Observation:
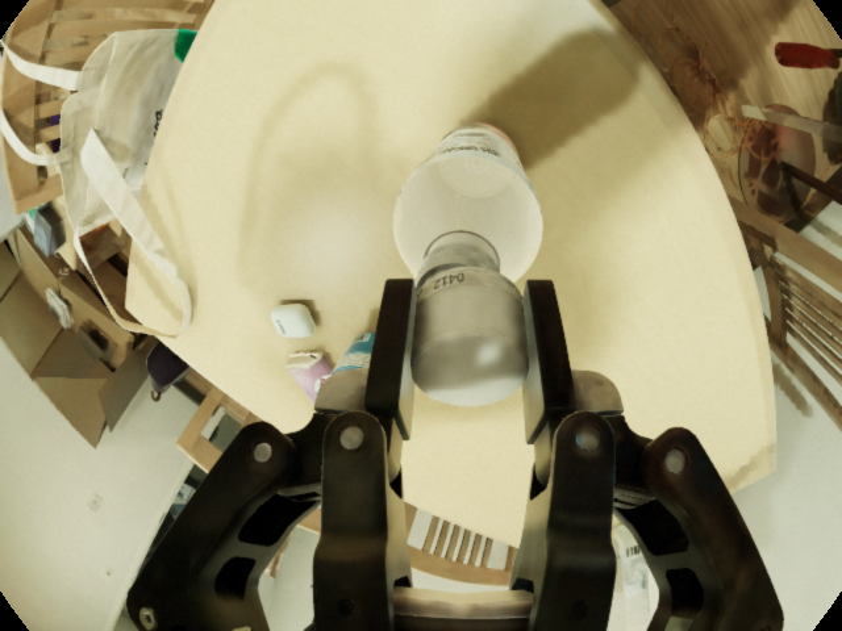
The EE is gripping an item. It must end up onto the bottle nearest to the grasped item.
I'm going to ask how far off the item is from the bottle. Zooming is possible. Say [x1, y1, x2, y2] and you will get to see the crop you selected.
[380, 220, 560, 400]
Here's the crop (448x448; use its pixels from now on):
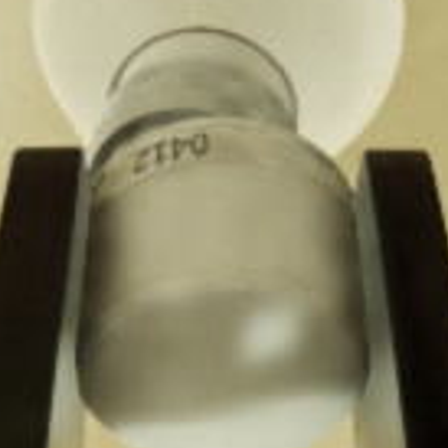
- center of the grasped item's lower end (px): [220, 229]
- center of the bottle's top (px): [188, 200]
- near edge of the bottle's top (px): [199, 108]
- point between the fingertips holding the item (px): [222, 205]
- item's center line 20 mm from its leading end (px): [221, 362]
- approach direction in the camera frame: [0.17, -0.60, 0.78]
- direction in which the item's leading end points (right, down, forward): [0.09, -0.68, 0.73]
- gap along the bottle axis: 3 mm
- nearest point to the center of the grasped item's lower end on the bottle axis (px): [186, 217]
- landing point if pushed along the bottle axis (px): [222, 212]
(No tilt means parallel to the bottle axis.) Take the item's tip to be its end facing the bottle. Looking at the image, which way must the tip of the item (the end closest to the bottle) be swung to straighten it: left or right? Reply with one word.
right
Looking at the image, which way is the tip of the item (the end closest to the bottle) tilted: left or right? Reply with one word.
left
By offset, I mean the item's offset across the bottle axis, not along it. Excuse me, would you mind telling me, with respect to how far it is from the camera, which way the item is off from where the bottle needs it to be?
Too far from the camera
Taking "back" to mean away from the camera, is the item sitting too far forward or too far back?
too far back
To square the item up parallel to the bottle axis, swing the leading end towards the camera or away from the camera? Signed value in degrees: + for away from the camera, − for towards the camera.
5
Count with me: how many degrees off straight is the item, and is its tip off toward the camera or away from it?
5 degrees, toward the camera.
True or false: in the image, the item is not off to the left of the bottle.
True
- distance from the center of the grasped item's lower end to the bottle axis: 4 mm
